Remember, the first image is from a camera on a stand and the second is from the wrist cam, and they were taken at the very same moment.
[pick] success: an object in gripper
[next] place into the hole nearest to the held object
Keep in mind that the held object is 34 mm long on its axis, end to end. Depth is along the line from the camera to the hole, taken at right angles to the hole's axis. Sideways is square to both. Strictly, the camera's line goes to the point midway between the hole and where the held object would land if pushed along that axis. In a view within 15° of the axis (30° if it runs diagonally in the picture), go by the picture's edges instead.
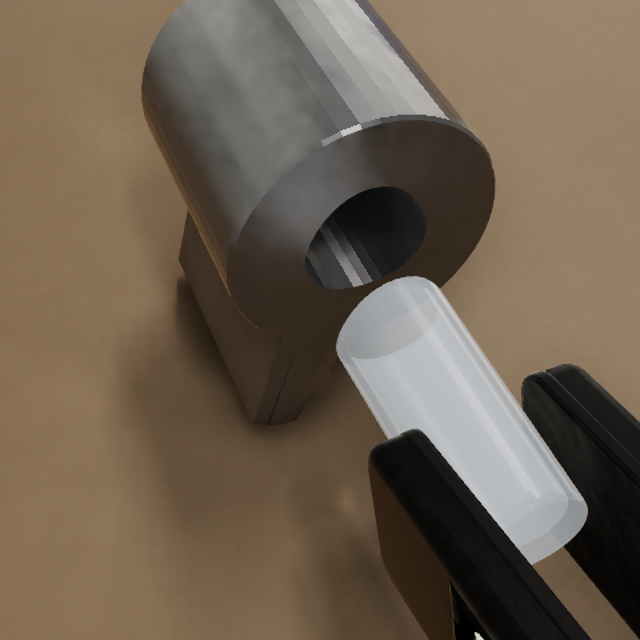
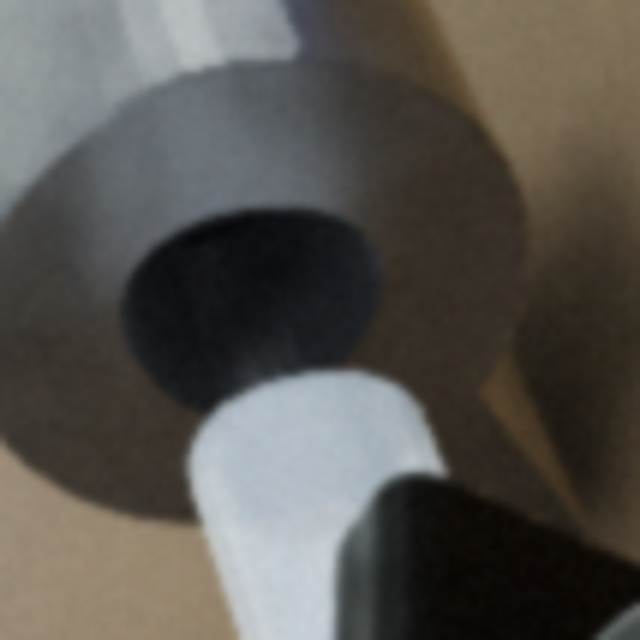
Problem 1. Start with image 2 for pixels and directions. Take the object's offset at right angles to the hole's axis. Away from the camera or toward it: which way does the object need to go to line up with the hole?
toward
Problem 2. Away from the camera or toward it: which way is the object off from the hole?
away
